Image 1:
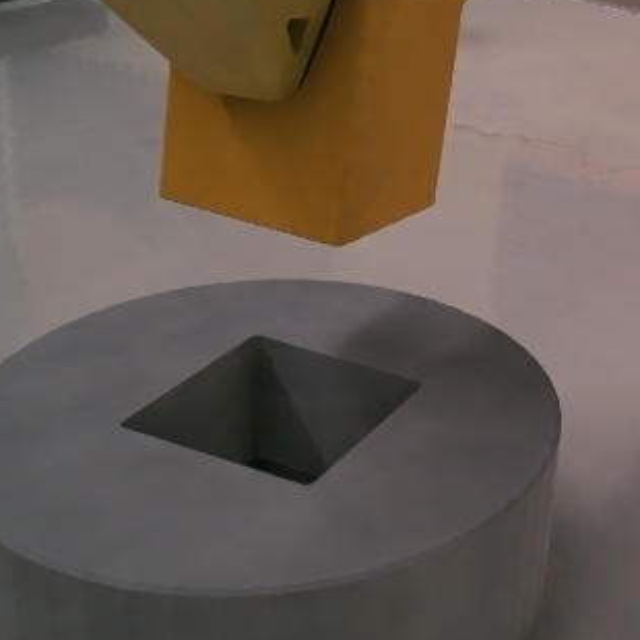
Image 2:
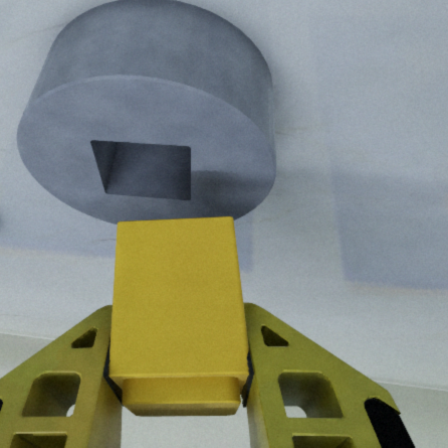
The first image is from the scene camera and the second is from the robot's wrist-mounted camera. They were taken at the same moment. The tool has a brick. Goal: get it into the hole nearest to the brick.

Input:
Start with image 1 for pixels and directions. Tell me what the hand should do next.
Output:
Swing the brick's back end 5 deg left and 6 deg to the near side, pivoting on its leading end. Move the brick 3.4 mm left and 16.0 mm to the near side. Then slide it straight in.
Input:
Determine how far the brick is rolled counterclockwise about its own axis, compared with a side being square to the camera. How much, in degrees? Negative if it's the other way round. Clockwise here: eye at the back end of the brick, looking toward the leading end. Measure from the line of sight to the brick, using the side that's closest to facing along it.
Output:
-30
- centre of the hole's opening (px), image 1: (280, 403)
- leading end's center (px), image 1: (304, 200)
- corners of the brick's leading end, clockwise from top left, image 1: (154, 196), (275, 160), (436, 204), (339, 248)
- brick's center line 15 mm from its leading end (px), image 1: (314, 113)
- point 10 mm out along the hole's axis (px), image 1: (280, 349)
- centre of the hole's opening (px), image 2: (143, 172)
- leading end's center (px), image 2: (177, 243)
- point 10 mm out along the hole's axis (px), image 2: (139, 196)
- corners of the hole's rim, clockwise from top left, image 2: (89, 139), (190, 146), (190, 200), (105, 194)
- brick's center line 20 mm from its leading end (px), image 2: (179, 311)
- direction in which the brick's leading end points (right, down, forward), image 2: [0.00, -0.81, 0.59]
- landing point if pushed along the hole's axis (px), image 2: (186, 165)
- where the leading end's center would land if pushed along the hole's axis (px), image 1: (302, 353)
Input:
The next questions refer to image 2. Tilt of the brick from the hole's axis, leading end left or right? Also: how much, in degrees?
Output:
8 deg left
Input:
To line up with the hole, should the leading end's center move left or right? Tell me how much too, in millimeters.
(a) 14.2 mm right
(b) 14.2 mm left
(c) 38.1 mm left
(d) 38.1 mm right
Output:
b
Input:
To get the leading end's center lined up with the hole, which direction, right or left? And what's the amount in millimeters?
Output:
14.2 mm left
